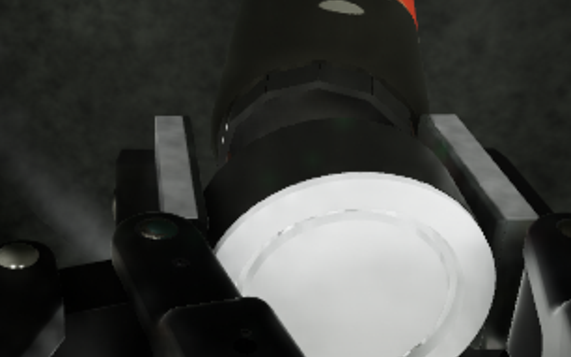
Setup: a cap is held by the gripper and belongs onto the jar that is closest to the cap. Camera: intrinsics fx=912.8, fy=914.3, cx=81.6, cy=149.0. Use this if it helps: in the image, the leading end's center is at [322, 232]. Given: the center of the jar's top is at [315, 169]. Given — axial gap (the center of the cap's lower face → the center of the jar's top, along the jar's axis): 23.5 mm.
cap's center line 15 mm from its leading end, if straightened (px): [320, 294]
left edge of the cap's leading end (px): [190, 239]
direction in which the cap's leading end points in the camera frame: [0.03, -0.51, 0.86]

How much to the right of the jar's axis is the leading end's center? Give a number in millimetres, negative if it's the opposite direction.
2
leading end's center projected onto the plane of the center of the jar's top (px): [325, 153]

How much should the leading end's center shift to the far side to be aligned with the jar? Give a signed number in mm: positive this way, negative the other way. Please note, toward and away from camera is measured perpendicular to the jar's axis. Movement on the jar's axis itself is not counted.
3

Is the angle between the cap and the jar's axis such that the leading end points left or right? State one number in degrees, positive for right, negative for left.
-12

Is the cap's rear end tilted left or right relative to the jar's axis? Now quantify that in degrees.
right, 12°
